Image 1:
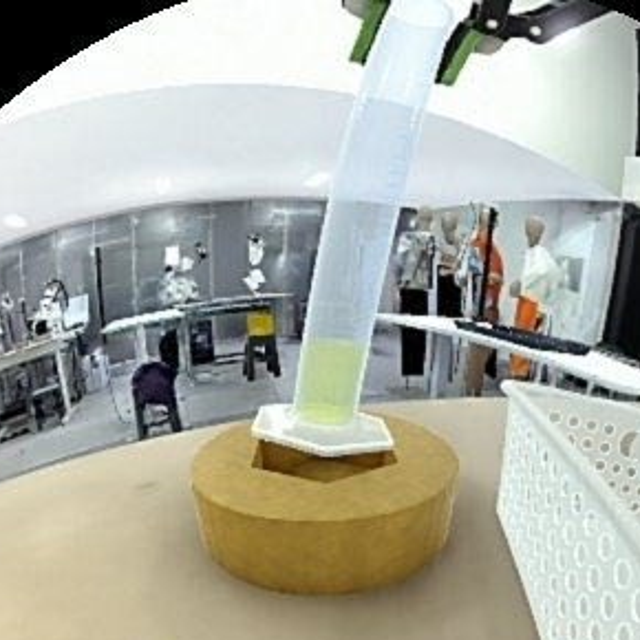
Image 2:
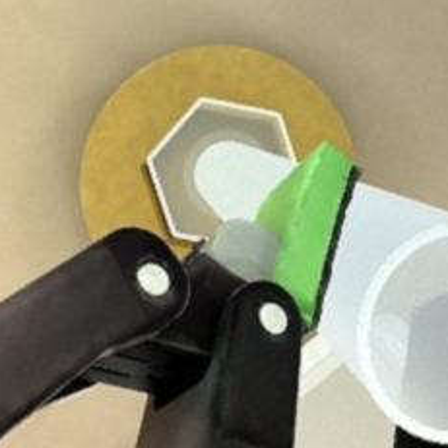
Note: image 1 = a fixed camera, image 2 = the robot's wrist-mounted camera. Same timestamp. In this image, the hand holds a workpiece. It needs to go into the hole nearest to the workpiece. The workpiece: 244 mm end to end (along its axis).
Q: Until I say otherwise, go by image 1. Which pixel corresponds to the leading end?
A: [322, 428]
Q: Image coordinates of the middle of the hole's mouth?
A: [323, 447]
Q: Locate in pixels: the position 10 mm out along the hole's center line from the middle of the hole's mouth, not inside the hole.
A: [323, 429]
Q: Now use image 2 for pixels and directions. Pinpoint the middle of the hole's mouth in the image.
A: [219, 182]
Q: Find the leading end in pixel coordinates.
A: [226, 173]
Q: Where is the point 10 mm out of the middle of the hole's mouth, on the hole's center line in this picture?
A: [220, 183]
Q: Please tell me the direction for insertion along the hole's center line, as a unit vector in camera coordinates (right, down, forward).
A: [-0.04, 0.05, 1.00]
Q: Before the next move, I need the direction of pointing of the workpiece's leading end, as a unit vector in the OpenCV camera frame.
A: [-0.17, -0.02, 0.99]
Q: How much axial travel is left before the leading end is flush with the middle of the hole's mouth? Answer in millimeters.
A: 8.2 mm
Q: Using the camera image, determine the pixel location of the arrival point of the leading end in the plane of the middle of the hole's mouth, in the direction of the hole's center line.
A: [225, 173]
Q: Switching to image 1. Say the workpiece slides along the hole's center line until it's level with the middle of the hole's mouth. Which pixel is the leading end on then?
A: [322, 443]
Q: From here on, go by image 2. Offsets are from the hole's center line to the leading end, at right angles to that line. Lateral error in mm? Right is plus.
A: 3.0 mm
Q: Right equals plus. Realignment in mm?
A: -3.0 mm
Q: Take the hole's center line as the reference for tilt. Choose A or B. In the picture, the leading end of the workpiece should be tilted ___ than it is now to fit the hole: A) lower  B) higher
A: A
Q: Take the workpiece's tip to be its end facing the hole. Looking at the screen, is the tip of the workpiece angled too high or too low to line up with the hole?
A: Too high
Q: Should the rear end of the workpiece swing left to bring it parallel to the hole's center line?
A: Yes
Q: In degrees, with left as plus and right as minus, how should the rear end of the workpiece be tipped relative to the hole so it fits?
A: +7°
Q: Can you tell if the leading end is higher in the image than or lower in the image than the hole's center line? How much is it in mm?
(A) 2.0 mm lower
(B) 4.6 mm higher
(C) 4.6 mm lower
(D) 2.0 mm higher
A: B
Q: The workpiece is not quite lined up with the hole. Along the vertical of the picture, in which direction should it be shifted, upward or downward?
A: Downward
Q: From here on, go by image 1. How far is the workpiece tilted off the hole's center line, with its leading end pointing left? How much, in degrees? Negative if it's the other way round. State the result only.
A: +8
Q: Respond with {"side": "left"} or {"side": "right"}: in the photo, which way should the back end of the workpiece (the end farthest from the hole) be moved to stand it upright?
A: {"side": "left"}
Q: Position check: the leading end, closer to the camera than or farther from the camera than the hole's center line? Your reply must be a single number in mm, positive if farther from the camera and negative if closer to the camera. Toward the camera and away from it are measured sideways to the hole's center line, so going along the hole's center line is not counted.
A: +5.4
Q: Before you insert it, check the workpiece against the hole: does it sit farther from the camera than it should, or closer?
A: Farther
